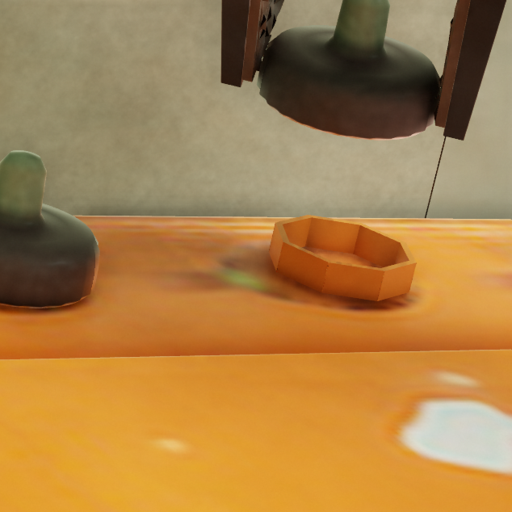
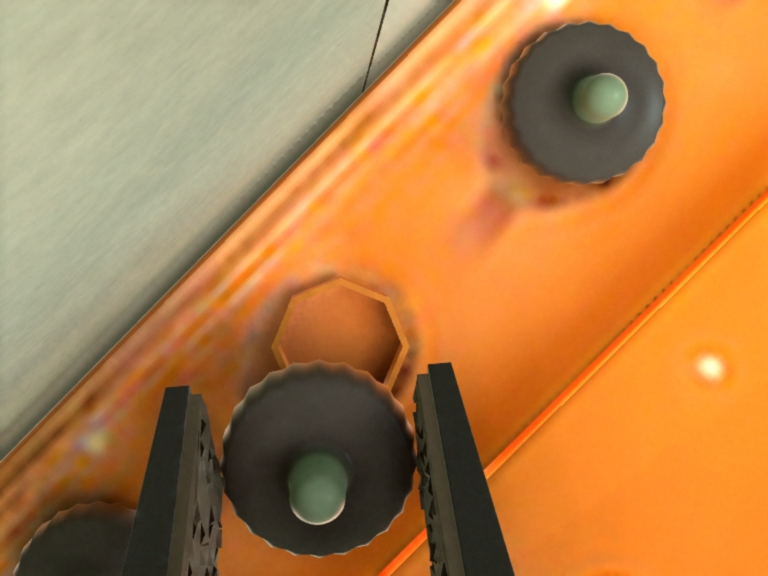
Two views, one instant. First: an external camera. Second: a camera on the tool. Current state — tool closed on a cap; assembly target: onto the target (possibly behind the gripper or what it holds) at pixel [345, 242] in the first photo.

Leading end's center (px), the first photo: (344, 104)
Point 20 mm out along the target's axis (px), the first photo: (367, 152)
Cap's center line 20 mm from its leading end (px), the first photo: (364, 10)
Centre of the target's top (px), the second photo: (340, 346)
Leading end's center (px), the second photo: (319, 450)
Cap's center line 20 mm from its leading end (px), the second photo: (317, 493)
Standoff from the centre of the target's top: 32.4 mm
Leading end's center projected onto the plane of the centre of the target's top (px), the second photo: (321, 411)
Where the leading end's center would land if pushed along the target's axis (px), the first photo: (309, 255)
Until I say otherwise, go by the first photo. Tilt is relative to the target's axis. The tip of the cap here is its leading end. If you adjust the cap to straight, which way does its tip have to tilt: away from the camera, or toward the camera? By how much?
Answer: Toward the camera, 6 degrees
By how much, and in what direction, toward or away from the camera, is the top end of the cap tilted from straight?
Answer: 6° toward the camera
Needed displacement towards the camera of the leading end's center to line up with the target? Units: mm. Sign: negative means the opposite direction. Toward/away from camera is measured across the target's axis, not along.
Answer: -13.6
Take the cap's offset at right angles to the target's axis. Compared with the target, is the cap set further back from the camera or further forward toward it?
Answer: Further forward
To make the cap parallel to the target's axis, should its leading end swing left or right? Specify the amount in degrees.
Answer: Left, 1°
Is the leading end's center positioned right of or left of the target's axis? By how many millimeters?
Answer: Left, 6.5 mm
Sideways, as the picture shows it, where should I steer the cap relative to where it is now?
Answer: Further right
